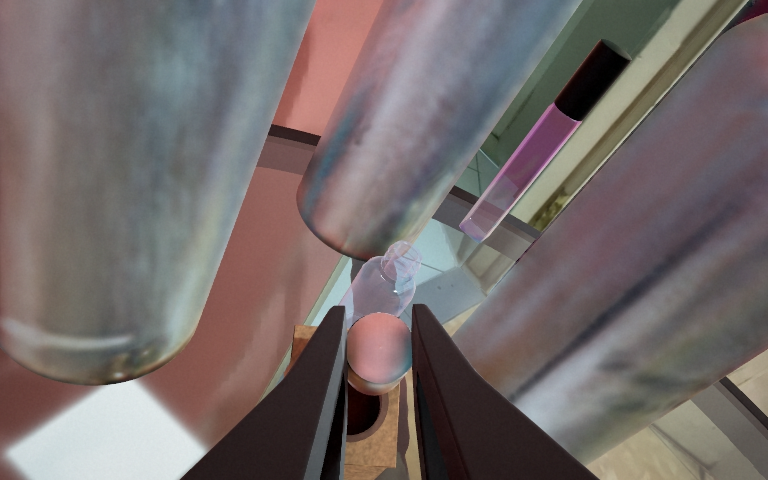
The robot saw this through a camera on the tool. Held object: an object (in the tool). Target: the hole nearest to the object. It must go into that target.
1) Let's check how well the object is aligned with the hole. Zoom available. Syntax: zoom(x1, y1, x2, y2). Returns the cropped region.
zoom(270, 240, 500, 470)
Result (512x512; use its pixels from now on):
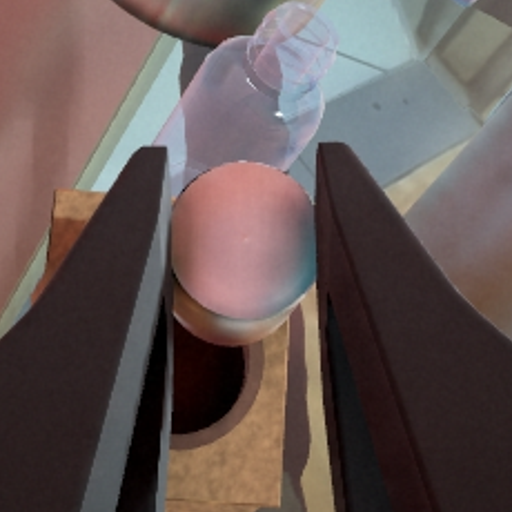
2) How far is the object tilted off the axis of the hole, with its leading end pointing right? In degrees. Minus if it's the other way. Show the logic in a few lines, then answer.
Leading end at (231, 275)
20 mm back along its center line: (244, 242)
If it were straight, that would be at (239, 246)
The difference has a component of 5.4 px right
At about 9.55 px/mm, that's 5.4 / 9.55 = 0.6 mm
Its back end leans asin(0.6 / 20) = 2° that way, so its leading end points left
Final answer: -2
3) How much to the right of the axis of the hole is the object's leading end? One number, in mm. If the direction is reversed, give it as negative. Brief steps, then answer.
Leading end at (231, 275), hole at (178, 358)
Gap along the axis ≈ 17.8 mm
Pushed straight in, it lands at (226, 294)
Its miss has a component of 47.1 px right
Scale that way ≈ 7.56 px/mm
Offset = 47.1 / 7.56 = 6.2 mm
Final answer: 6.2
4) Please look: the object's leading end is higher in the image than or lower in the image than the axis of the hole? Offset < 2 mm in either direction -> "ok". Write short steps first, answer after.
Leading end at (231, 275), hole at (178, 358)
Gap along the axis ≈ 17.8 mm
Pushed straight in, it lands at (226, 294)
Its miss has a component of 64.1 px toward the top of the picture
Scale that way ≈ 7.78 px/mm
Offset = 64.1 / 7.78 = 8.2 mm
Final answer: Higher
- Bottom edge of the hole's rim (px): (176, 434)
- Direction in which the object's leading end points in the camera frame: [-0.08, 0.38, 0.92]
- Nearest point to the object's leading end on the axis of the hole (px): (177, 345)
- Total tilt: 2 deg
